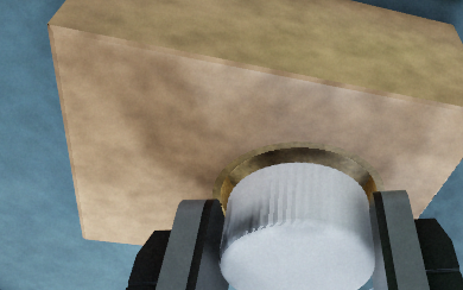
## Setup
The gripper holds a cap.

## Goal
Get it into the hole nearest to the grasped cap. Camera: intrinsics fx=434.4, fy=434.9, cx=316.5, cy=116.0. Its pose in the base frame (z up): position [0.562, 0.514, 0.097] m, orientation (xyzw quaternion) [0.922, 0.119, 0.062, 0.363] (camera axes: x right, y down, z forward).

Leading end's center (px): (298, 205)
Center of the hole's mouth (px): (299, 200)
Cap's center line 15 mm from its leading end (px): (297, 266)
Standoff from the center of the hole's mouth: 4.2 mm
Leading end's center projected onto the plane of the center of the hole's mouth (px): (298, 191)
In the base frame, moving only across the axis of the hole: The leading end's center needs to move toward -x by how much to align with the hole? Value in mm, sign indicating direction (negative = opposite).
-1.1
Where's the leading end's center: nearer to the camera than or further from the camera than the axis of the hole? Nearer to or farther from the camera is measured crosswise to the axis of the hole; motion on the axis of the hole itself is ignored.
Nearer
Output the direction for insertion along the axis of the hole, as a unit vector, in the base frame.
[0.00, 0.00, -1.00]
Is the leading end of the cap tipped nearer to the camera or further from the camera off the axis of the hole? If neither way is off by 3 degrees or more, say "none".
none
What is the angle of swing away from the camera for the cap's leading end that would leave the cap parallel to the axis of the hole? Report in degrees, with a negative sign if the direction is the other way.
-2
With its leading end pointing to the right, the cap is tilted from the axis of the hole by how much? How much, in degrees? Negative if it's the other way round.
0
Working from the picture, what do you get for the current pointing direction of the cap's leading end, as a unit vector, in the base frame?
[0.01, -0.03, -1.00]
